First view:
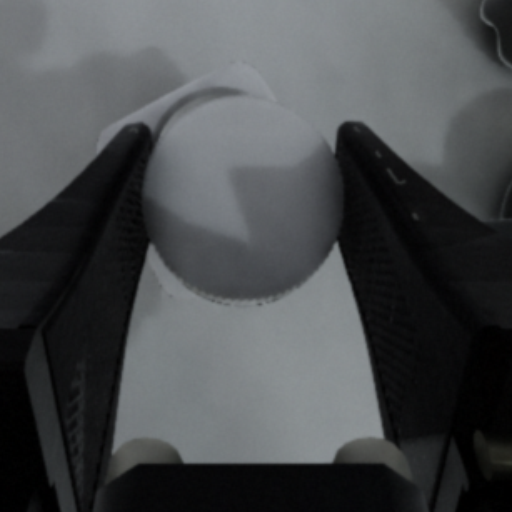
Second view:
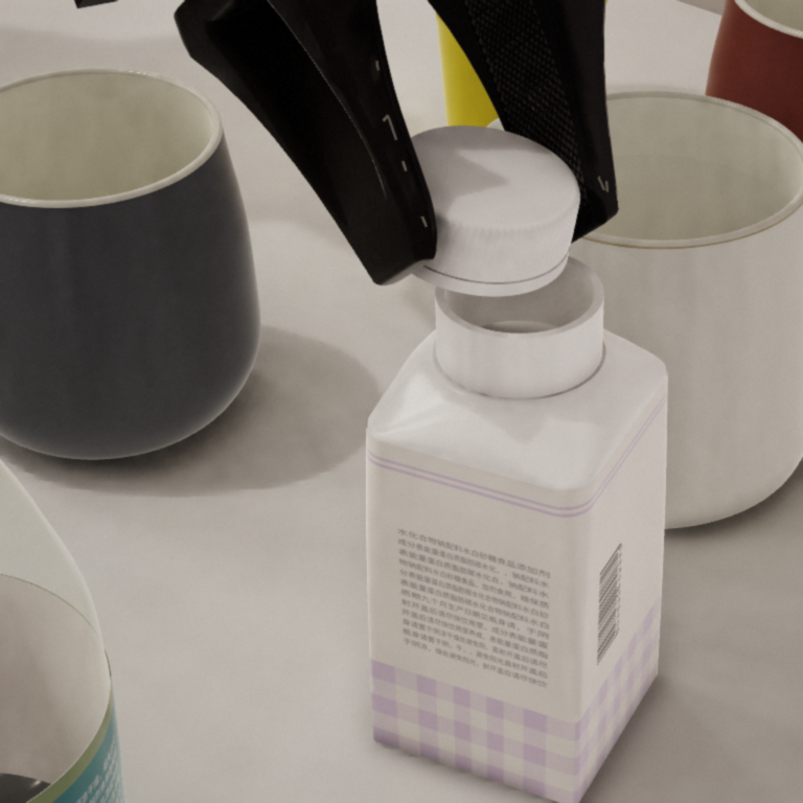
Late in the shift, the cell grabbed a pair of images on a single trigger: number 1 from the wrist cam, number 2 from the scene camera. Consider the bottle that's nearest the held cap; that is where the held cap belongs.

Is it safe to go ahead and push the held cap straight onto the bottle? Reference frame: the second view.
Not yet. Swing the held cap's back end 10 degrees left and 3 degrees away from the camera, pivoting on its bottom. Shift the held cap 10.0 mm right and 7.6 mm toward the camera. Then slide it straight on.
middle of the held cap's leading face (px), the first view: (241, 205)
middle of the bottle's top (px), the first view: (221, 157)
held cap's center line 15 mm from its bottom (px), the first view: (242, 189)
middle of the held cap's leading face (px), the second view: (473, 238)
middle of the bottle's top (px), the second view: (519, 291)
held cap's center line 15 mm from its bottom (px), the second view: (484, 181)
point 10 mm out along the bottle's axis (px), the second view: (519, 252)
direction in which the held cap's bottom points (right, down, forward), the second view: [-0.14, 0.77, 0.62]
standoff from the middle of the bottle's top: 8.9 mm
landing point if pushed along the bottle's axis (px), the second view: (473, 273)
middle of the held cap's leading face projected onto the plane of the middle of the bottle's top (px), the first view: (237, 207)
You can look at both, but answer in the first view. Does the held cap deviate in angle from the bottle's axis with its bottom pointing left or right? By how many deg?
right, 6 degrees
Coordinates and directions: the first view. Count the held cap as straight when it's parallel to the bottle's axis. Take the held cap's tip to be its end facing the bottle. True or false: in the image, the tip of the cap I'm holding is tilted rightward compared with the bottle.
True
